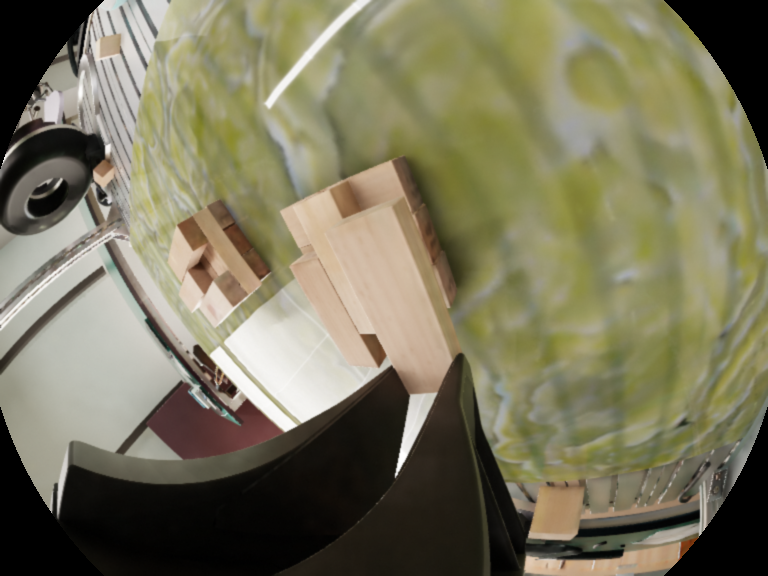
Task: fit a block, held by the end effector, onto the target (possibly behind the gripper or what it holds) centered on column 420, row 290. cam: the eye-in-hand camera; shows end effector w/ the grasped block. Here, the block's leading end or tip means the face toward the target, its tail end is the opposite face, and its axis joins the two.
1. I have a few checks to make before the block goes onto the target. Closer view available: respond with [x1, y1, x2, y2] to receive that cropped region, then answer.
[330, 140, 570, 380]
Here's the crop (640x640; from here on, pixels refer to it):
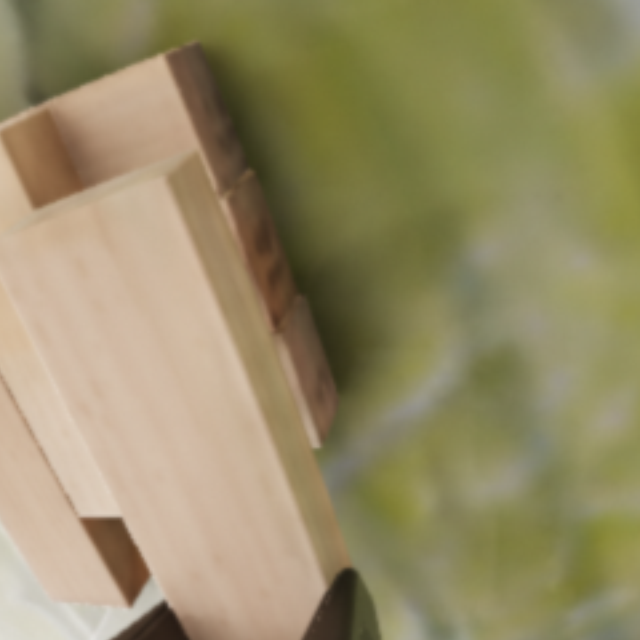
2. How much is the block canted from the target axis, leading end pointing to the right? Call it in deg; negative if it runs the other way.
-6
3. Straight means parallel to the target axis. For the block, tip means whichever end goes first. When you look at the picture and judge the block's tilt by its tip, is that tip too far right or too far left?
The tip is too far left.
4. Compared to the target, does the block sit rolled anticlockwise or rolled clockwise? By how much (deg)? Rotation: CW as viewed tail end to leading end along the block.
Anticlockwise, 2 degrees
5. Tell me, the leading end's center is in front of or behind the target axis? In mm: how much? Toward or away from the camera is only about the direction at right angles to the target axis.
In front, 14.7 mm
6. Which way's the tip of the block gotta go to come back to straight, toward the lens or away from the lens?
Toward
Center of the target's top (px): (241, 400)
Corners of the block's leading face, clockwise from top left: (34, 210), (197, 147), (363, 599), (228, 615)
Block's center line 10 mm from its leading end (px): (202, 464)
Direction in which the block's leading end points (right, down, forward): [0.29, -0.50, 0.82]
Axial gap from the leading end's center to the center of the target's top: 24.7 mm
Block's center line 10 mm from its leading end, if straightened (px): (191, 468)
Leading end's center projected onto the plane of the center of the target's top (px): (269, 338)
